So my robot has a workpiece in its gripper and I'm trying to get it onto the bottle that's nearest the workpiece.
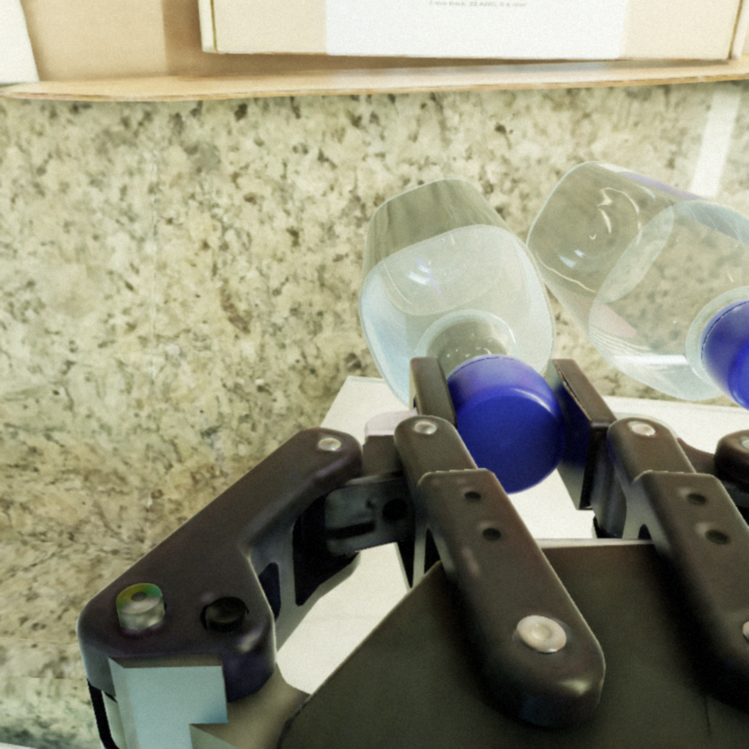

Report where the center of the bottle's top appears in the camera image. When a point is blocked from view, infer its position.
(476, 386)
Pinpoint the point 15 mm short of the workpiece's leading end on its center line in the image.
(500, 431)
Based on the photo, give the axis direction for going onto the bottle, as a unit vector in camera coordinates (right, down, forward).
[0.01, -0.41, 0.91]
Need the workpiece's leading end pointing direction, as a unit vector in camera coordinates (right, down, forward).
[0.01, -0.41, 0.91]
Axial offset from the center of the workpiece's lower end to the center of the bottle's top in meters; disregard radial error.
0.017 m
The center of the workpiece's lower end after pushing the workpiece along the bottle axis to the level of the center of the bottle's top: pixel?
(481, 376)
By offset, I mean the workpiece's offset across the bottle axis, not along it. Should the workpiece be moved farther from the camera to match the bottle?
Yes
